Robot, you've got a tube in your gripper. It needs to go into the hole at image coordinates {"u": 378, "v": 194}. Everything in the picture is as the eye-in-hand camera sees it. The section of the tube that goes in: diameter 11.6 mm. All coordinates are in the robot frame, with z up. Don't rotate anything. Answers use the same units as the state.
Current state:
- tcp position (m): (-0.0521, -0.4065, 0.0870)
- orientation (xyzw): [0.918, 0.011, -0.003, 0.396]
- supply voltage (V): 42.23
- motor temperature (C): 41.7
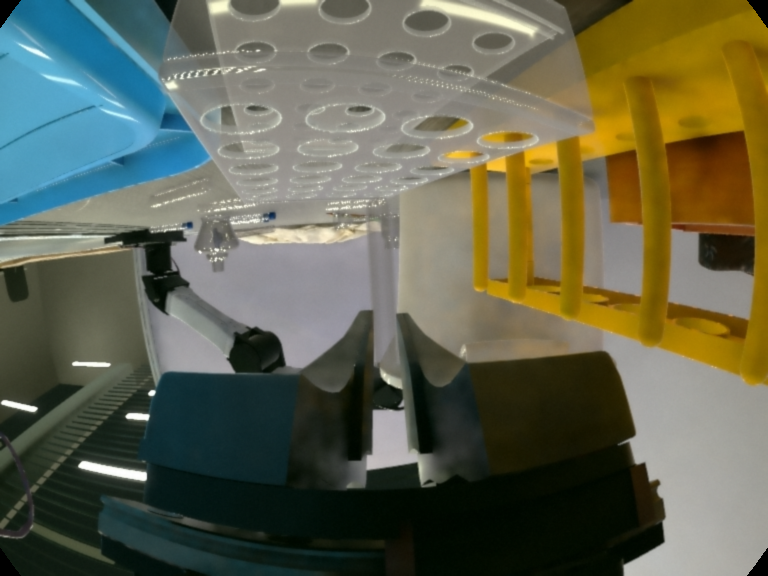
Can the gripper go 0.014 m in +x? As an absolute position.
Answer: (-0.0381, -0.4065, 0.0870)
